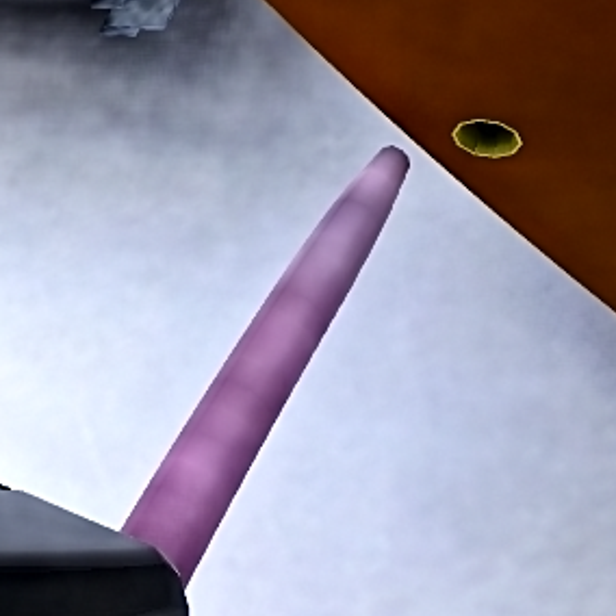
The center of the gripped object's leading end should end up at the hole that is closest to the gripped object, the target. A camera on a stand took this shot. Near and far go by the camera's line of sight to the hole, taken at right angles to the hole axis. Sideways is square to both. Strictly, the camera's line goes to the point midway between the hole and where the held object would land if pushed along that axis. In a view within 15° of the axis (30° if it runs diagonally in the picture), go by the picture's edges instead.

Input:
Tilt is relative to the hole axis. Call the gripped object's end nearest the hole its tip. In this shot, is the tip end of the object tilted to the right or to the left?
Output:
It's tilted to the right.
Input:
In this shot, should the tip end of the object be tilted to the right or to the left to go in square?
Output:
It should be tilted to the left.
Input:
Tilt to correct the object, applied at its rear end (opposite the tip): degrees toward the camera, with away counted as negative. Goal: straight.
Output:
-25°
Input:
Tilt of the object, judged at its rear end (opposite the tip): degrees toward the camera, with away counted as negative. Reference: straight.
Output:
25°
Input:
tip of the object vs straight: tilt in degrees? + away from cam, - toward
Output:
+25°
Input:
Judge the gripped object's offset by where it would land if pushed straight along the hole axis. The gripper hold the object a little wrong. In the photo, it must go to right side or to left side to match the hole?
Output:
Right side
